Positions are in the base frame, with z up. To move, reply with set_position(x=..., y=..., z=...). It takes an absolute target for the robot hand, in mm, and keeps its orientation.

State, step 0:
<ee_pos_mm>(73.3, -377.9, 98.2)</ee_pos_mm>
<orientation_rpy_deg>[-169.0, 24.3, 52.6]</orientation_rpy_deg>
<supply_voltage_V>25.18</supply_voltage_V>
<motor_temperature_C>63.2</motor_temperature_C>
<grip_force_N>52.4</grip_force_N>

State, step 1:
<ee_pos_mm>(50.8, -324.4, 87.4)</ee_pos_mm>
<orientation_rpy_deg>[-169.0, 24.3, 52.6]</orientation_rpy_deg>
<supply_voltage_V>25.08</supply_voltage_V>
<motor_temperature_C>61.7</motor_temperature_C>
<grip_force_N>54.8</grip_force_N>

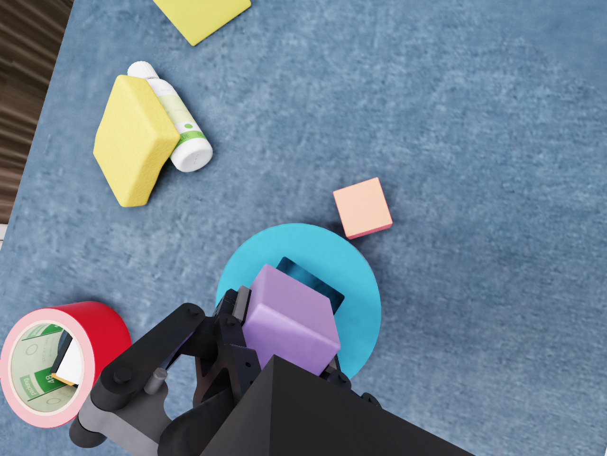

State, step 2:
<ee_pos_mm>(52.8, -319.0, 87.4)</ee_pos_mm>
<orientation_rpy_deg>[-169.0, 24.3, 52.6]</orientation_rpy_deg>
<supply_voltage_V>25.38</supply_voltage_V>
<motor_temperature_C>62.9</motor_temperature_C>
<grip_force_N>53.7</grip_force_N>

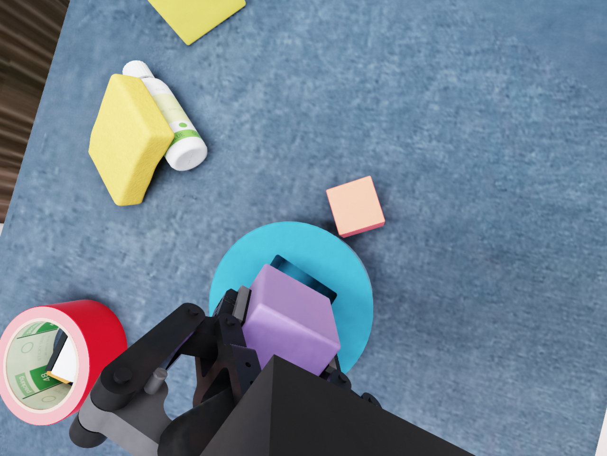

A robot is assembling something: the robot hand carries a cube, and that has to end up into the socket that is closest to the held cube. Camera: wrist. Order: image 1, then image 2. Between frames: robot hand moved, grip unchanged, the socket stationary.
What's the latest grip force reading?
53.7 N

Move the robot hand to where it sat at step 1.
set_position(x=50.8, y=-324.4, z=87.4)
